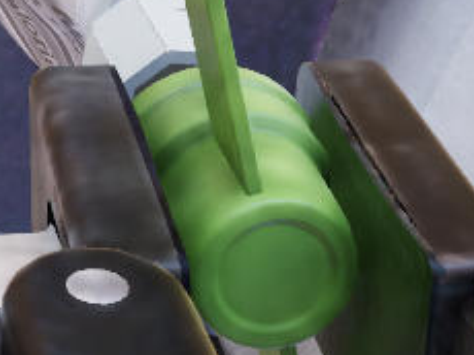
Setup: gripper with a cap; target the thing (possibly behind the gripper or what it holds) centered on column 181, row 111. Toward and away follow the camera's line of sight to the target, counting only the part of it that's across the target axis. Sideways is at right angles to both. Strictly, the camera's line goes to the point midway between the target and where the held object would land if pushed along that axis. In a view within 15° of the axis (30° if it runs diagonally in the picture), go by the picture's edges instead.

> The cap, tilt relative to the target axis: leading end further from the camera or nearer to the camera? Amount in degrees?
further, 4 degrees
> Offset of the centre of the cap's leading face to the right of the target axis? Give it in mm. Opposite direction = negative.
-0.4
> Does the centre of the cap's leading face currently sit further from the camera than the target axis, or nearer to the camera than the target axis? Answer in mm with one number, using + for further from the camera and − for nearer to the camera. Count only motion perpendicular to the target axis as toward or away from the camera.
0.4
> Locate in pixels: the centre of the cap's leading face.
(205, 162)
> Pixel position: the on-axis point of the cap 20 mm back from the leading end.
(279, 278)
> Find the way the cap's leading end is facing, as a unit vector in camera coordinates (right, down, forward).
[-0.07, -0.33, 0.94]
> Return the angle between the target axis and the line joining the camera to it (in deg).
32 degrees
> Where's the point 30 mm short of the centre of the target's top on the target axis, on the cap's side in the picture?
(292, 300)
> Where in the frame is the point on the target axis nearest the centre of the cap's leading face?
(208, 156)
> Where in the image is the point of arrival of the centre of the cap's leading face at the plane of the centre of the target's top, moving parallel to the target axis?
(179, 117)
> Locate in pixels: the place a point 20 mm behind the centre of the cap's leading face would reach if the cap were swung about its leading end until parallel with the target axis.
(281, 292)
